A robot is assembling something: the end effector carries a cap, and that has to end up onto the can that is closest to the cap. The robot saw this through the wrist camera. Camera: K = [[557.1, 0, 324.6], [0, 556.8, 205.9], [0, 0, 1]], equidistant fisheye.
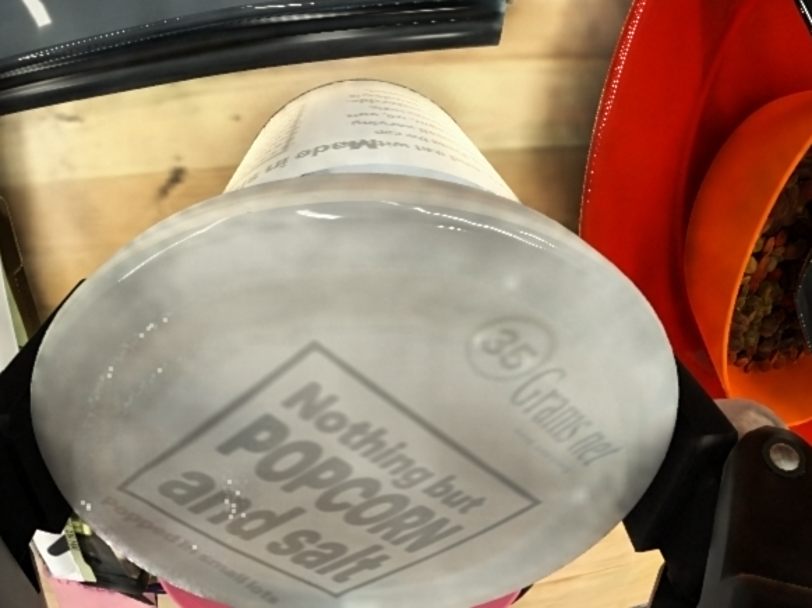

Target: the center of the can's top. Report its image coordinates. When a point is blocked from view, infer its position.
(372, 376)
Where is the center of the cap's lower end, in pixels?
(353, 459)
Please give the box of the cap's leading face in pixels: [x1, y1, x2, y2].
[56, 169, 650, 588]
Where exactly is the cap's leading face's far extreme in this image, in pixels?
(356, 588)
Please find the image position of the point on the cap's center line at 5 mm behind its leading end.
(353, 491)
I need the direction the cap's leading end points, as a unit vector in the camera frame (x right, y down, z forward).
[0.04, -0.43, 0.90]
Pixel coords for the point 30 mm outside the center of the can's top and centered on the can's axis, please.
(376, 516)
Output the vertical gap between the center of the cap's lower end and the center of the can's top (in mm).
26.0 mm
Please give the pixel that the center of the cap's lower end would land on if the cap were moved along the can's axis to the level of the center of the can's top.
(354, 344)
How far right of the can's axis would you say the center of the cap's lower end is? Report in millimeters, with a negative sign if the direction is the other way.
-2.8
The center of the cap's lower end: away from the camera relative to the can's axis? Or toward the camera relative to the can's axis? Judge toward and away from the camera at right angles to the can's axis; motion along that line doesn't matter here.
Toward
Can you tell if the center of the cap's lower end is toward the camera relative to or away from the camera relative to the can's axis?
Toward
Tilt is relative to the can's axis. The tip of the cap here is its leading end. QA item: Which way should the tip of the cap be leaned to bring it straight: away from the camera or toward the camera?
The tip should be leaned 5° away from the camera.
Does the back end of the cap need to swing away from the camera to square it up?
No
